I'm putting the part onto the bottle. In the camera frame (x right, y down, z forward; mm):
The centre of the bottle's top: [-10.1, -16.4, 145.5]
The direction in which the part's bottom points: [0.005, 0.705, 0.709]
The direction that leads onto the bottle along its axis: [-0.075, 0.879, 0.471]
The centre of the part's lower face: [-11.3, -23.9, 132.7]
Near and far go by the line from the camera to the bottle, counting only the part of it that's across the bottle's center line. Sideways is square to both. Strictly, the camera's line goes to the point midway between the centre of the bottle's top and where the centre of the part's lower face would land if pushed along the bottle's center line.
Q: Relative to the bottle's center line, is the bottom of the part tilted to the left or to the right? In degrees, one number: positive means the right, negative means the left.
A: 5
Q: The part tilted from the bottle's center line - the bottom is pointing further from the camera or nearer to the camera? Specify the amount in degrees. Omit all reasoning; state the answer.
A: Further, 17 deg
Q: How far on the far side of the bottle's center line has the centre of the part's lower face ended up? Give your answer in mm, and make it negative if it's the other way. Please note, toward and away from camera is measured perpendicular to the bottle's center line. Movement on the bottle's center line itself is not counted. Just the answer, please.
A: -7.7
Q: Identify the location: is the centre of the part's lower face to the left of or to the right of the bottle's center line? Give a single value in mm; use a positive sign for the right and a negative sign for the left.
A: -2.6
